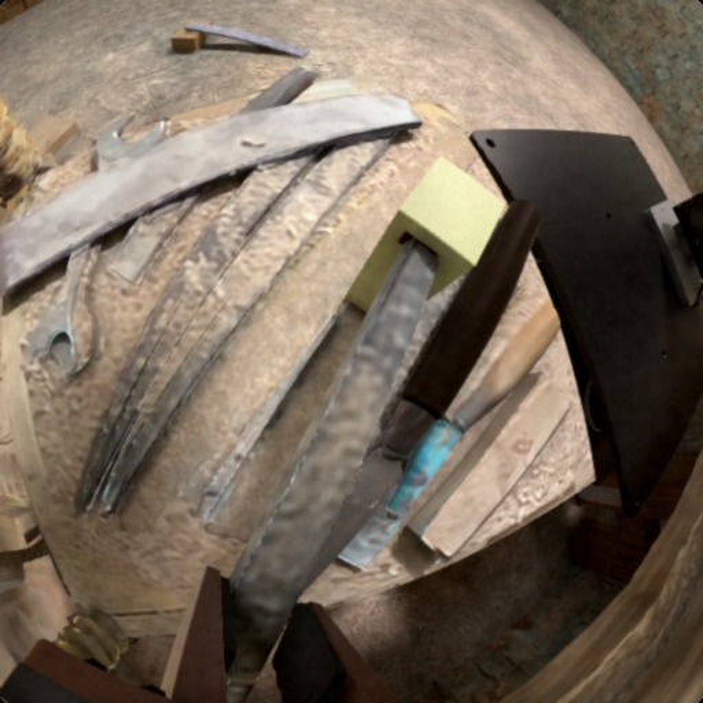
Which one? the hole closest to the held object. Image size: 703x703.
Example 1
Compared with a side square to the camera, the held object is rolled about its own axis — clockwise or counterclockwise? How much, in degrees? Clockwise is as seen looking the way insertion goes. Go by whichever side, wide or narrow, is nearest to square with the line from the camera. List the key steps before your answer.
Across its leading end, its midline runs from [408, 240] to [434, 262]
Square to the camera, that would run from [405, 244] to [438, 258]
So it's rolled about 27° clockwise
So: Clockwise, 27°

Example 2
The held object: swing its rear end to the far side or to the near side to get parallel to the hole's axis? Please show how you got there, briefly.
Leading end at [421, 251]
50 mm back along its center line: [370, 369]
If it were straight, that would be at [351, 361]
The difference has a component of 2.0 px to the near side
At about 0.77 px/mm, that's 2.0 / 0.77 = 2.6 mm
Its rear end leans asin(2.6 / 50) = 3° that way, so its leading end points to the far side
So: Far side

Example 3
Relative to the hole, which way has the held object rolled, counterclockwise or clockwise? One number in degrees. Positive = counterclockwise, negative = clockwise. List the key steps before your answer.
Across its leading end, its midline runs from [408, 240] to [434, 262]
Matched to the hole, that would run from [406, 242] to [436, 260]
So it's rolled about 15° clockwise
So: -15

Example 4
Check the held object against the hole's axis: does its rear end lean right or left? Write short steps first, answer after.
Leading end at [421, 251]
50 mm back along its center line: [370, 369]
If it were straight, that would be at [351, 361]
The difference has a component of 19.7 px right
At about 3.17 px/mm, that's 19.7 / 3.17 = 6.2 mm
Its rear end leans asin(6.2 / 50) = 7° that way, so its leading end points left
So: Right

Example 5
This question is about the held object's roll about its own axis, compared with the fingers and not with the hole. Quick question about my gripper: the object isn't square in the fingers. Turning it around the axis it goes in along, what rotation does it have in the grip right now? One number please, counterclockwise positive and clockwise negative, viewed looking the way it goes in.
-9°
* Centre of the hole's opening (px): [418, 248]
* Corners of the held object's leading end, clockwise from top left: [402, 244], [415, 236], [441, 259], [427, 265]
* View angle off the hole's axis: 54°
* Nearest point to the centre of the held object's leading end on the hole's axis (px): [418, 249]
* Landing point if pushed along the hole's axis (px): [422, 250]
